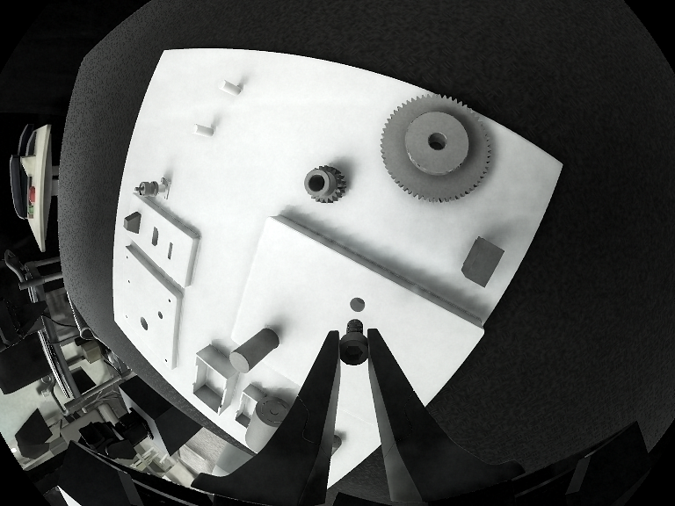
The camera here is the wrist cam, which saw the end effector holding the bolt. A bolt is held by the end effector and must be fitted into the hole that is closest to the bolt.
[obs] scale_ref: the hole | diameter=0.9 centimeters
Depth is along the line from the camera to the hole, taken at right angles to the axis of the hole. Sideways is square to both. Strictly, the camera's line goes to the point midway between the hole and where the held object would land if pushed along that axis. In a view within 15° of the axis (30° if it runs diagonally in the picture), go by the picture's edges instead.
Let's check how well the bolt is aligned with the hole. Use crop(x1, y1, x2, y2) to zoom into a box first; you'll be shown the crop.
crop(290, 260, 390, 360)
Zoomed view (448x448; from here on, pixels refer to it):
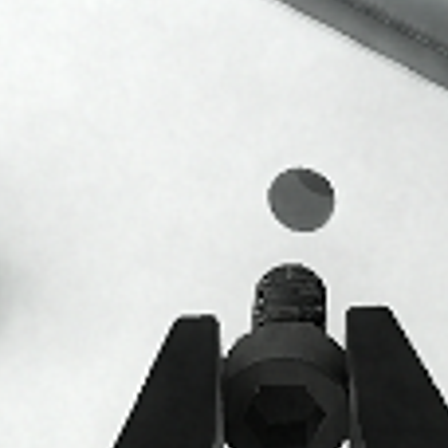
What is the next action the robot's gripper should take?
Tilt the bolt's tail end 11° to the left and 8° away from the viewer, pivoting on its leading end. Move the bolt 5 mm to the left. Then push it straight in.
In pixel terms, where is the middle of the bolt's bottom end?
[290, 294]
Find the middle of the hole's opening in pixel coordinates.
[301, 200]
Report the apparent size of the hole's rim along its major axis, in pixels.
68 px
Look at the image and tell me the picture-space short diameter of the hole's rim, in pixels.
61 px
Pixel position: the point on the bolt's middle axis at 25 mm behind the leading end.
[285, 399]
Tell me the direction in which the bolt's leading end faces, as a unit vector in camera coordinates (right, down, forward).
[0.08, -0.14, 0.99]
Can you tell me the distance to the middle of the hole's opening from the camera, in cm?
15.6 cm
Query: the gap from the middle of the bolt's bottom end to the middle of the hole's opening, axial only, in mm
22 mm
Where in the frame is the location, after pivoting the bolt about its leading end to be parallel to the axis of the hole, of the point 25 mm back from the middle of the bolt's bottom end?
[225, 402]
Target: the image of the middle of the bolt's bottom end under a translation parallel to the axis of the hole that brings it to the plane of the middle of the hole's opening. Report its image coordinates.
[332, 223]
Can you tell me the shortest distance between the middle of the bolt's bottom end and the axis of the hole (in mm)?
5 mm
